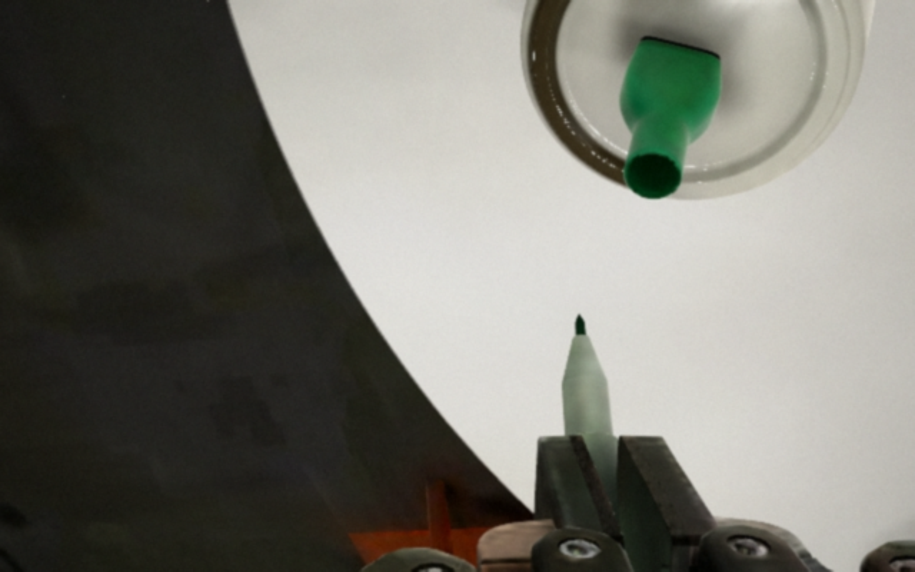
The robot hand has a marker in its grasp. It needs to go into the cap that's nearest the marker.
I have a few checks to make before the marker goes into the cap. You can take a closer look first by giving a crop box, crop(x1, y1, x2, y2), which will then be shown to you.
crop(380, 100, 850, 570)
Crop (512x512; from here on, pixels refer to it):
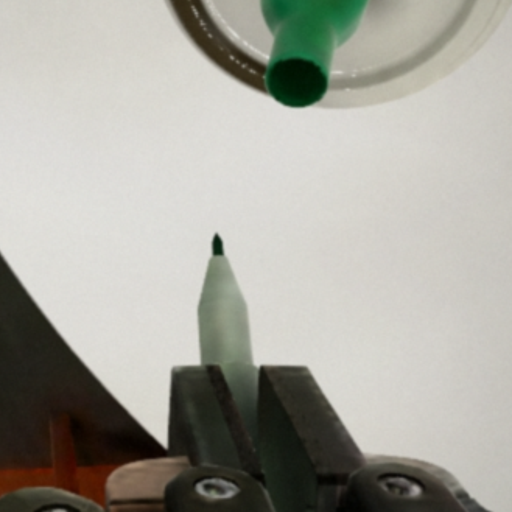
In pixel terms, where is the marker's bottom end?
(216, 231)
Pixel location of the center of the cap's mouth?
(296, 82)
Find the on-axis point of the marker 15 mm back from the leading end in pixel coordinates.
(223, 314)
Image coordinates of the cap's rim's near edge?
(302, 59)
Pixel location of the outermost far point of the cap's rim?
(290, 104)
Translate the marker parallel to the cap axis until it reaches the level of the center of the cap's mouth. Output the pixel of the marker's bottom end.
(232, 168)
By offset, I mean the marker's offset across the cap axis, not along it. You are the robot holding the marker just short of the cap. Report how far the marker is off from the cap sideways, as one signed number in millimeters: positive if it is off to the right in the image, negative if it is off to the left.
-7.3 mm
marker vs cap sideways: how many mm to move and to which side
7.3 mm, right
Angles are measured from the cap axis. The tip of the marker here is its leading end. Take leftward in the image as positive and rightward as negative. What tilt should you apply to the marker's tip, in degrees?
-17°
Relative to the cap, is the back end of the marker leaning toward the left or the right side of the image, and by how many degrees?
Toward the right side, 17 degrees
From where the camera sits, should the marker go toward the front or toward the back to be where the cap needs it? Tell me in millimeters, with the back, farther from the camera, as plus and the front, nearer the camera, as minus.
-20.9 mm
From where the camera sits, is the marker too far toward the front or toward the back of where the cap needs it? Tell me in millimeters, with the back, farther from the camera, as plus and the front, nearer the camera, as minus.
+20.9 mm
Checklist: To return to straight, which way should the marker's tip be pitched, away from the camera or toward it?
The tip should be pitched 24° away from the camera.
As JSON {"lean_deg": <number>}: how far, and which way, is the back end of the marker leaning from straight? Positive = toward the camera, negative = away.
{"lean_deg": -24}
